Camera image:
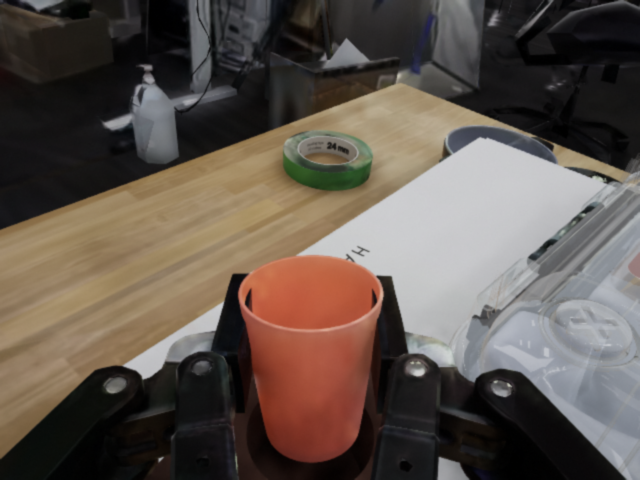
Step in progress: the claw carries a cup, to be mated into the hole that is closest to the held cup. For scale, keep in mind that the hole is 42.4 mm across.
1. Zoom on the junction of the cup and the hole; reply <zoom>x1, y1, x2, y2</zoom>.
<zoom>170, 140, 510, 480</zoom>
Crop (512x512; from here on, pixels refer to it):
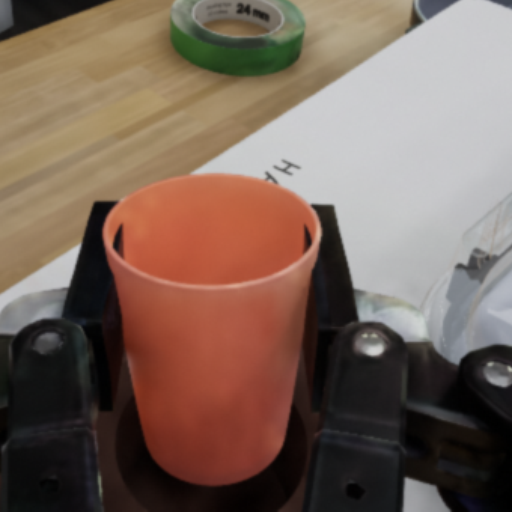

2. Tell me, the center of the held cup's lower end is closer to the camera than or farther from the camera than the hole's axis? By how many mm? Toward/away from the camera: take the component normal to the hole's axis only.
closer, 0.7 mm

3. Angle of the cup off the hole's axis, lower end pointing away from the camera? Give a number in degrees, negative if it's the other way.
-11

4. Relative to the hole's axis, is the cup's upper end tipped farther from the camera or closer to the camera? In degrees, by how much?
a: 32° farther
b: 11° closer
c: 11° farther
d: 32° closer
c

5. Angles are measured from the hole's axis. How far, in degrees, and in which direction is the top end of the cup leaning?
6° to the left
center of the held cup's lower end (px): [215, 432]
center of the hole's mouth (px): [212, 438]
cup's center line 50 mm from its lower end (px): [212, 233]
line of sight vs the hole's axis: 33°
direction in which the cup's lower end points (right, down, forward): [0.01, 0.90, 0.43]
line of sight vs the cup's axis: 45°
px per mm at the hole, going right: 4.6
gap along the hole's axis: 3.5 mm
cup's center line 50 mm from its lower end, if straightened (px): [237, 269]
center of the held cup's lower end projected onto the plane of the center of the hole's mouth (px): [214, 441]
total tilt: 13°
